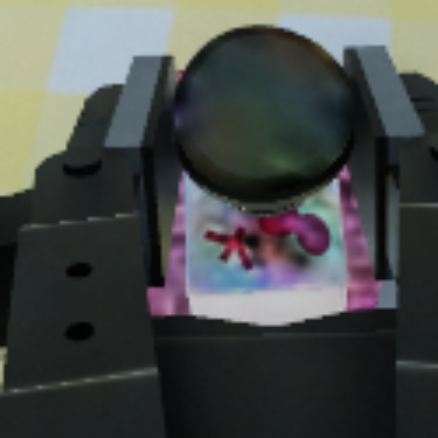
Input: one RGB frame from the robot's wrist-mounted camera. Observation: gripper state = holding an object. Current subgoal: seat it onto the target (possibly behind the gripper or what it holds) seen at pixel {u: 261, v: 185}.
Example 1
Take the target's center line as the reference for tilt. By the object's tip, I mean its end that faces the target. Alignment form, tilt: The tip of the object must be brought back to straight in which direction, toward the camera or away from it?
The tip must be brought back 10.7° toward the camera.
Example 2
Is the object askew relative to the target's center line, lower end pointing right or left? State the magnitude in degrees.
left, 0.1°
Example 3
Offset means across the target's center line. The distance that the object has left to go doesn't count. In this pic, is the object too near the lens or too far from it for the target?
Too near
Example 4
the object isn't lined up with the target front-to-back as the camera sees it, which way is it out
forward, toward the camera
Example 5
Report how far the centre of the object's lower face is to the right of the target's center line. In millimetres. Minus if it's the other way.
0.2
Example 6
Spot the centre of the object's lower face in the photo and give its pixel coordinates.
(261, 162)
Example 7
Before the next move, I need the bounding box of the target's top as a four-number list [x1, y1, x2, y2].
[183, 91, 351, 294]
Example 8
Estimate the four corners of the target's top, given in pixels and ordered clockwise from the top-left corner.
(183, 99), (327, 91), (351, 285), (185, 294)
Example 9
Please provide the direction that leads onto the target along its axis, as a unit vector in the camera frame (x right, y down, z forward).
[0.05, 0.63, 0.77]
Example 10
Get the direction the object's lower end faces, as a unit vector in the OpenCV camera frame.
[0.05, 0.48, 0.88]
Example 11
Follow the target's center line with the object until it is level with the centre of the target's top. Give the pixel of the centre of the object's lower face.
(262, 193)
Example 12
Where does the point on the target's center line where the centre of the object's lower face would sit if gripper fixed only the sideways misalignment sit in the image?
(260, 153)
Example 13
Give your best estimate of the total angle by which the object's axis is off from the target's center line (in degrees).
10.7°
